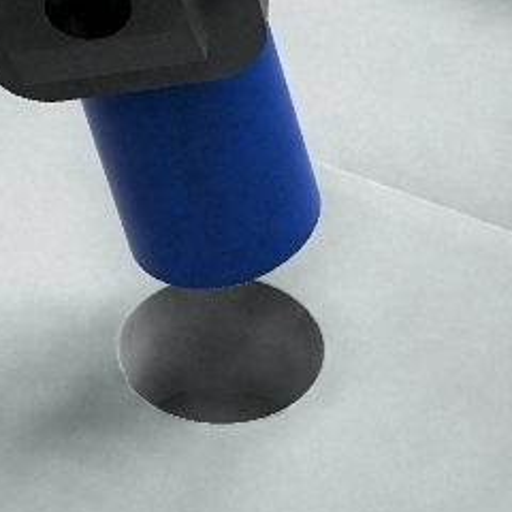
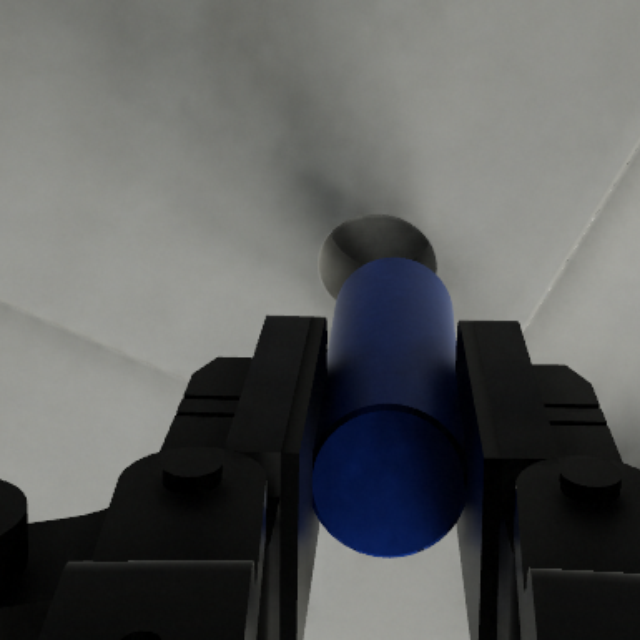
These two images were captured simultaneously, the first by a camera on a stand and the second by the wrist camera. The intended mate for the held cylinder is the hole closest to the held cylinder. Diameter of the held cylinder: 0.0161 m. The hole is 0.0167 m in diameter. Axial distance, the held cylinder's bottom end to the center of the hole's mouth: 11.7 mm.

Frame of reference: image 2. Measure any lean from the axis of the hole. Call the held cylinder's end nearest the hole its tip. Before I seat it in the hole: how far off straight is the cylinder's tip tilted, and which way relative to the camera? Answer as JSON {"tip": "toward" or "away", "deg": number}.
{"tip": "away", "deg": 14}
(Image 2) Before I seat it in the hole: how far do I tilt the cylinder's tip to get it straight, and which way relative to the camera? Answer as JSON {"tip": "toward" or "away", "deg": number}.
{"tip": "toward", "deg": 14}
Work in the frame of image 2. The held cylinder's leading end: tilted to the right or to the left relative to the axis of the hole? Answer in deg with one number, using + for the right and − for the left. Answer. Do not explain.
0
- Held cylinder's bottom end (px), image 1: [225, 223]
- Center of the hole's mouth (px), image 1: [220, 348]
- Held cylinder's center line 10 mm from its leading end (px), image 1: [197, 135]
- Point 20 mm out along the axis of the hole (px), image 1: [223, 175]
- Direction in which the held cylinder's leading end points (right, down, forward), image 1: [0.28, 0.71, 0.65]
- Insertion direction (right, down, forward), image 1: [0.05, 0.71, 0.71]
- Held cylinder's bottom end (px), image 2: [393, 313]
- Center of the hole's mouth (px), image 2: [377, 266]
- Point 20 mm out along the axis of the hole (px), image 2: [369, 347]
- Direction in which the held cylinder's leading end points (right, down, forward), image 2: [0.02, -0.11, 0.99]
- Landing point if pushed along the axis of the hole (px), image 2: [397, 268]
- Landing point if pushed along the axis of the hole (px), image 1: [223, 323]
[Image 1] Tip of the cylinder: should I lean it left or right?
Left.
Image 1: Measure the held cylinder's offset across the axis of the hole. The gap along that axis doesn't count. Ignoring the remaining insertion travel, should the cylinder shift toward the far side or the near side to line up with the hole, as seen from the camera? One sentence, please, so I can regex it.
It should shift toward the near side.
